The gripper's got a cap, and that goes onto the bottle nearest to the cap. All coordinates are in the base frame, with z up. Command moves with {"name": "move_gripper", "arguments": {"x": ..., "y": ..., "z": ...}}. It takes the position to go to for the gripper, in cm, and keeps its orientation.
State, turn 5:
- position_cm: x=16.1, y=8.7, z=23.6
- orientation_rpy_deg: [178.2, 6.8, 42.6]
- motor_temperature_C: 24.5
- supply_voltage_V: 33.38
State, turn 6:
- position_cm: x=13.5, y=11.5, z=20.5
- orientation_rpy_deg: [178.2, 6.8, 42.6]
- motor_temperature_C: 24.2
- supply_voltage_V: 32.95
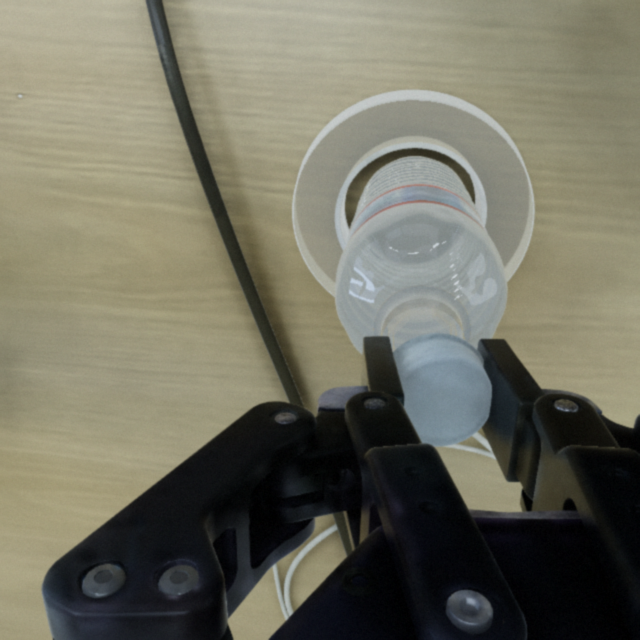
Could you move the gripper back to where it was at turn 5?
{"name": "move_gripper", "arguments": {"x": 16.1, "y": 8.7, "z": 23.6}}
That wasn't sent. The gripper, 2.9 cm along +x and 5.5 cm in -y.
{"name": "move_gripper", "arguments": {"x": 16.4, "y": 6.0, "z": 20.5}}
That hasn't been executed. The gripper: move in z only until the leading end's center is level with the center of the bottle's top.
{"name": "move_gripper", "arguments": {"x": 13.5, "y": 11.5, "z": 18.4}}
